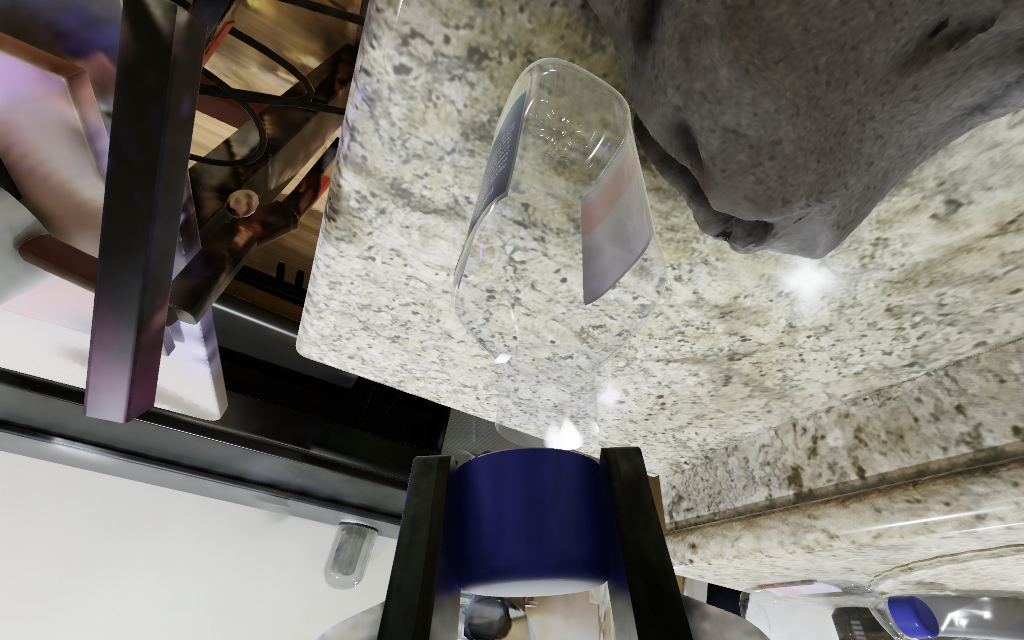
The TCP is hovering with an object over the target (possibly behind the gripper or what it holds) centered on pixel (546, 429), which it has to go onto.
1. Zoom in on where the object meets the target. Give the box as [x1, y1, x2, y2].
[300, 280, 660, 640]
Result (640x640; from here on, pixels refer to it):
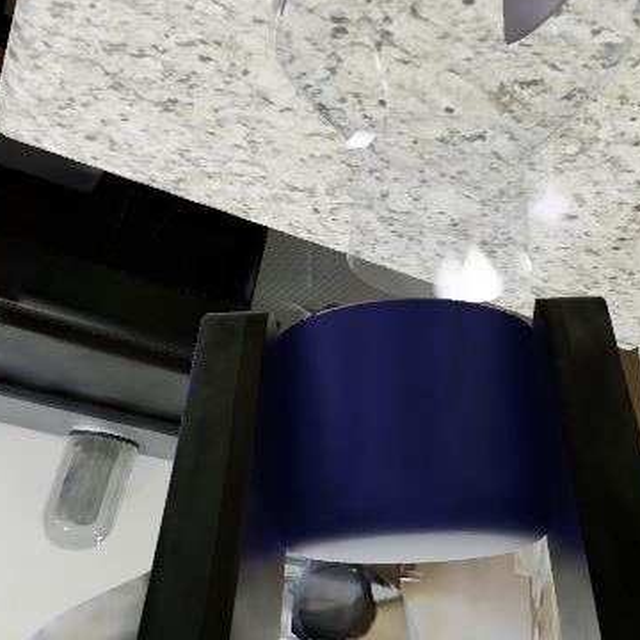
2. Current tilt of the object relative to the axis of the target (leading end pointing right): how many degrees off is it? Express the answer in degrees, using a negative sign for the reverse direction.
-8
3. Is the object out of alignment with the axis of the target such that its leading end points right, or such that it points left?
Left
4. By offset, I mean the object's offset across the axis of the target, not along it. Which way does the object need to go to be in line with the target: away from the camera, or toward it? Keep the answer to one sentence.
It needs to go away from the camera.
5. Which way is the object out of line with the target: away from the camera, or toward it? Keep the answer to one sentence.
It is out of line toward the camera.
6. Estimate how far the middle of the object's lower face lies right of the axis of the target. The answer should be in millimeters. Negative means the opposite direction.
-4
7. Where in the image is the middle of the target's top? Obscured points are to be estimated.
(437, 266)
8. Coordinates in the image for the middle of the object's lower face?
(404, 348)
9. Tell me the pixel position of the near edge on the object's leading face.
(405, 295)
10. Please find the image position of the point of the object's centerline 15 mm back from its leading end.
(412, 492)
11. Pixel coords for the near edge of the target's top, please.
(441, 220)
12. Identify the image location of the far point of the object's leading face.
(403, 388)
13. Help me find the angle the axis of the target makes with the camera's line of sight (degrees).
64
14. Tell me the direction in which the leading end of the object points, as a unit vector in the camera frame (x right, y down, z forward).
[-0.03, -0.76, 0.65]
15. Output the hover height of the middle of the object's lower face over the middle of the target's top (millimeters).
14
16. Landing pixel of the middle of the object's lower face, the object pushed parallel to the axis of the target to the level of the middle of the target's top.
(412, 243)
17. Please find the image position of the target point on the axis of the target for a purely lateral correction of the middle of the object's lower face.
(432, 368)
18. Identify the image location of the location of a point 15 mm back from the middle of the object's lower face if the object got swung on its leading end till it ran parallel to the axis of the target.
(392, 491)
